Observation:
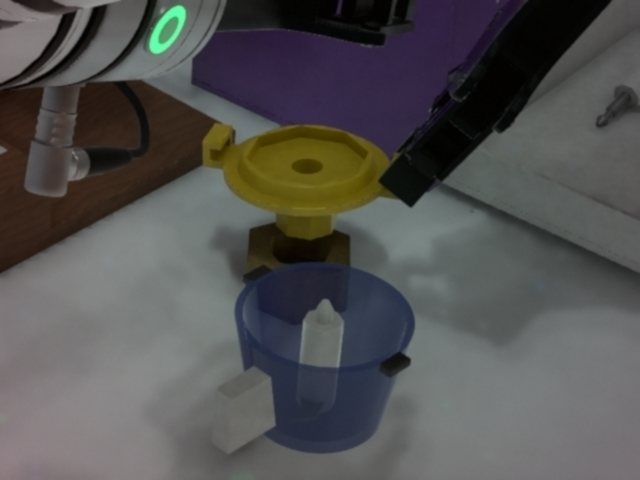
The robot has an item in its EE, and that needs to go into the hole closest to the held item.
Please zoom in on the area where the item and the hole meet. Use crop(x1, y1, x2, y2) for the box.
crop(200, 110, 390, 300)
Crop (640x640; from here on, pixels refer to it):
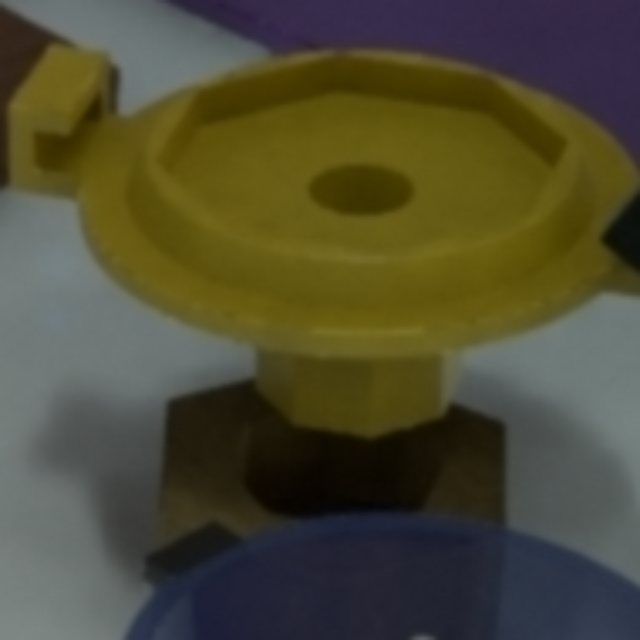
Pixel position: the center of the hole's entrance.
(335,465)
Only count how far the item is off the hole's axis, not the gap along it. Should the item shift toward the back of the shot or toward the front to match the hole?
Toward the front
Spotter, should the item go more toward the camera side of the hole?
Yes
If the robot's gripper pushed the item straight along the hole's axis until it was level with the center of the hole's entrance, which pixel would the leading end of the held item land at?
(356,403)
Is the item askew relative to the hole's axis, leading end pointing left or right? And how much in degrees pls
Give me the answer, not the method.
Right, 4°
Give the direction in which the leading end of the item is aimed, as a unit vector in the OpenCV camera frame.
[-0.02, 0.85, 0.52]
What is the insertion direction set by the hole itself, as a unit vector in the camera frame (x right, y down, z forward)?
[-0.08, 0.82, 0.57]
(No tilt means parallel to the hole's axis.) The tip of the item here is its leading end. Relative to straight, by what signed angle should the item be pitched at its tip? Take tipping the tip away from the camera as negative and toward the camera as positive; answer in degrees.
-4°
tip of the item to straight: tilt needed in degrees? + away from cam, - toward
+4°
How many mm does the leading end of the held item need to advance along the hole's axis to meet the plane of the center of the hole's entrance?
2.9 mm
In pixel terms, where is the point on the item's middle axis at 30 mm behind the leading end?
(361,172)
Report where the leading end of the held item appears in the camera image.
(358,384)
